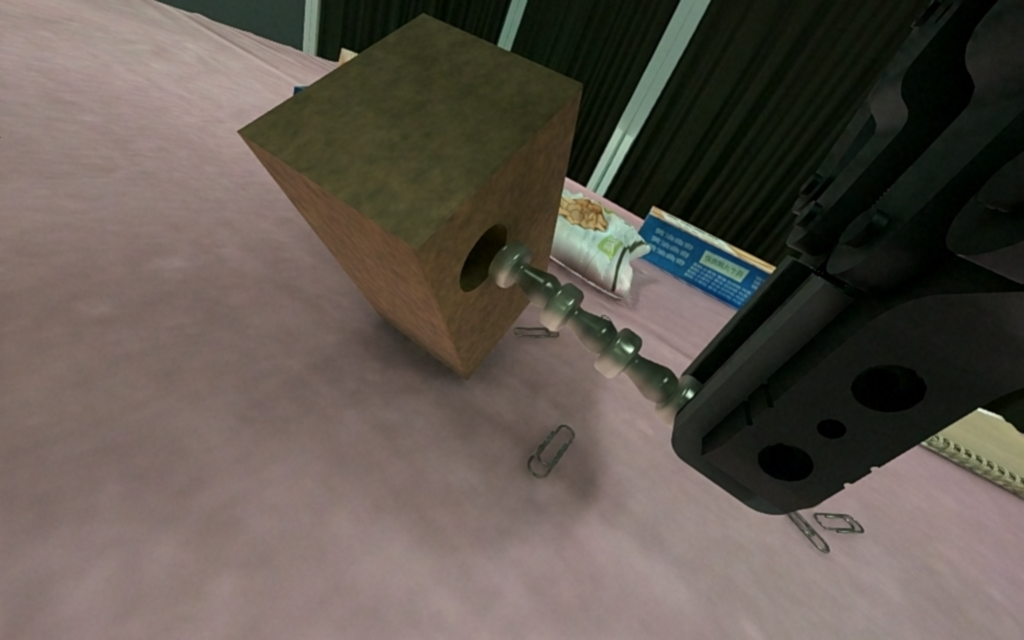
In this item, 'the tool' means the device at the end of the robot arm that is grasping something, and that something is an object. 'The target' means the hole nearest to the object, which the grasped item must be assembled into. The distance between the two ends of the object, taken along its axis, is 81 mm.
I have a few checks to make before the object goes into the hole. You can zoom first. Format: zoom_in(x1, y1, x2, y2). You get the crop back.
zoom_in(370, 90, 680, 400)
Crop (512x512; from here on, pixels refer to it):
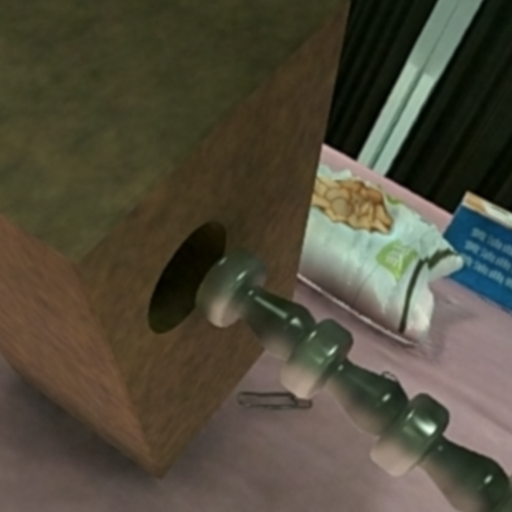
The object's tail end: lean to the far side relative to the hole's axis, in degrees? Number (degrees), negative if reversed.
2
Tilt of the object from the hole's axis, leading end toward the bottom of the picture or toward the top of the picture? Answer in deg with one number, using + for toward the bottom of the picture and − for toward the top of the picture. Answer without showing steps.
-5
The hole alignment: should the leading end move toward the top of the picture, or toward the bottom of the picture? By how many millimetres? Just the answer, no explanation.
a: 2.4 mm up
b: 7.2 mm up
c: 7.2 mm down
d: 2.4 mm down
d
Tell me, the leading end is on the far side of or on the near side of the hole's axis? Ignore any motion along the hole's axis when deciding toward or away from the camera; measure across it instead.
Far side
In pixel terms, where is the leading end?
(218, 277)
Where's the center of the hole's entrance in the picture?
(188, 279)
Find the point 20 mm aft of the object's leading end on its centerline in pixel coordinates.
(326, 360)
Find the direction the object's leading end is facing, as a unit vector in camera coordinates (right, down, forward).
[-0.76, -0.62, 0.19]
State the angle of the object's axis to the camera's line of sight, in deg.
71
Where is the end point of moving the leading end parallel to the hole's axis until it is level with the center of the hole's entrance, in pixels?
(208, 271)
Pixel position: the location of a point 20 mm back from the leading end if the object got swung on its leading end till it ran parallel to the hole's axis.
(333, 348)
